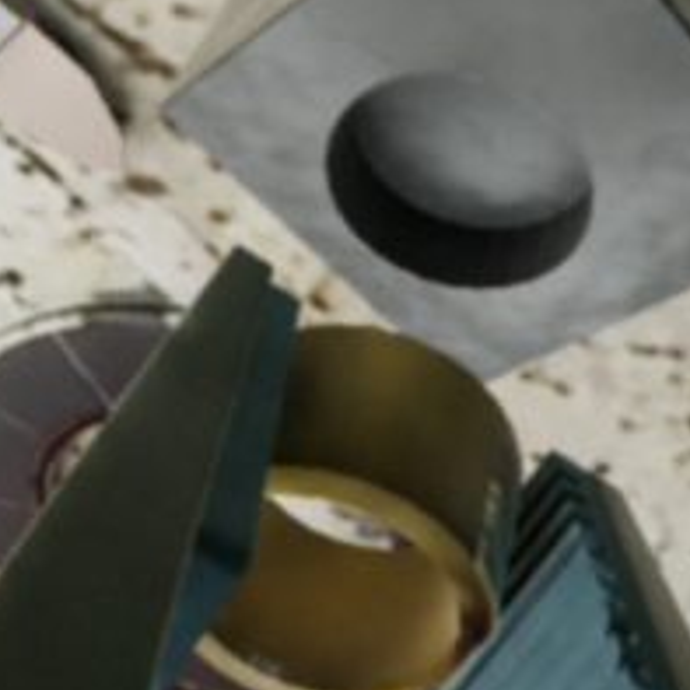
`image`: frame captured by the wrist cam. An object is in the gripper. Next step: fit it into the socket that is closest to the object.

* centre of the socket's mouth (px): (458, 186)
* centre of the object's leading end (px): (365, 455)
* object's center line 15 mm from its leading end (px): (324, 584)
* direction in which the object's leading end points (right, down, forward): [0.17, -0.68, 0.71]
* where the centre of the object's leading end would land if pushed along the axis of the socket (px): (452, 186)
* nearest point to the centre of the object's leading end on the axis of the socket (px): (373, 455)
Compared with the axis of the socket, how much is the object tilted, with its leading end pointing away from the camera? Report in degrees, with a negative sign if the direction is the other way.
9.5
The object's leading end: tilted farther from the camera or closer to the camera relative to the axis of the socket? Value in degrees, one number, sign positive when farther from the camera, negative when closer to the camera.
9.5
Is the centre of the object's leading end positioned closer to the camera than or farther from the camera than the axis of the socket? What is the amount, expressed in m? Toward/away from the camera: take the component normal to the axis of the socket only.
0.000 m
